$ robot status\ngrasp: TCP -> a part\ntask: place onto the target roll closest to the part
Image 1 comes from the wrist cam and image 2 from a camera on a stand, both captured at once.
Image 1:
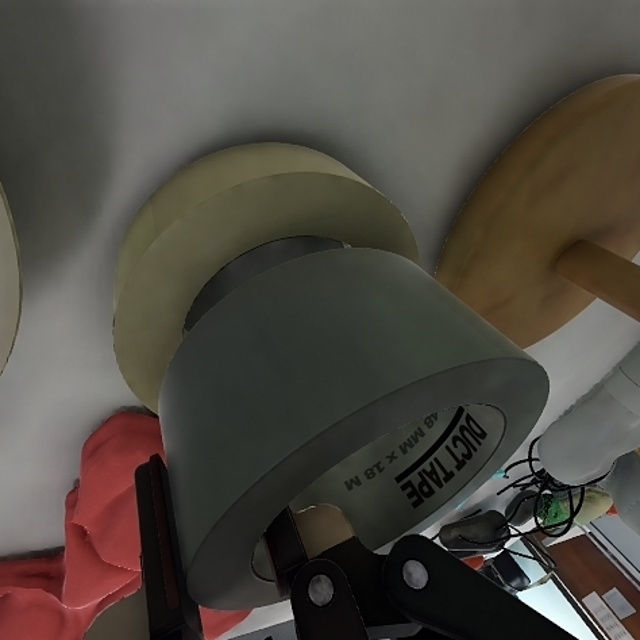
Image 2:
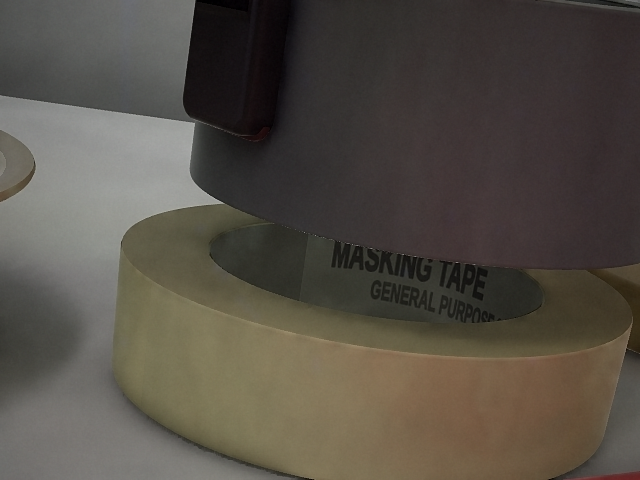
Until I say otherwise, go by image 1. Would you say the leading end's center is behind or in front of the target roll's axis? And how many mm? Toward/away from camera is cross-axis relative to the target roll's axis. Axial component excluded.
9.8 mm behind
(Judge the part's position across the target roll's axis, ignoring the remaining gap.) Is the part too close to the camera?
No.
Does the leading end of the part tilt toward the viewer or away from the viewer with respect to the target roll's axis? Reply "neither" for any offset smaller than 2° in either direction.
neither
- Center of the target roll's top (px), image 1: x=290, y=332
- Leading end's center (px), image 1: x=316, y=379
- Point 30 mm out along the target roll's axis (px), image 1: x=324, y=391
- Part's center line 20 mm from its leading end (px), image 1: x=342, y=424
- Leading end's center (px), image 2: x=426, y=199
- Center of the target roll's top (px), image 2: x=376, y=264
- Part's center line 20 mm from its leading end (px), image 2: x=441, y=109
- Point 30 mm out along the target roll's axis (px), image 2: x=395, y=133
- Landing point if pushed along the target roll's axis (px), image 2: x=414, y=275
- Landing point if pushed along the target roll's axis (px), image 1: x=298, y=348
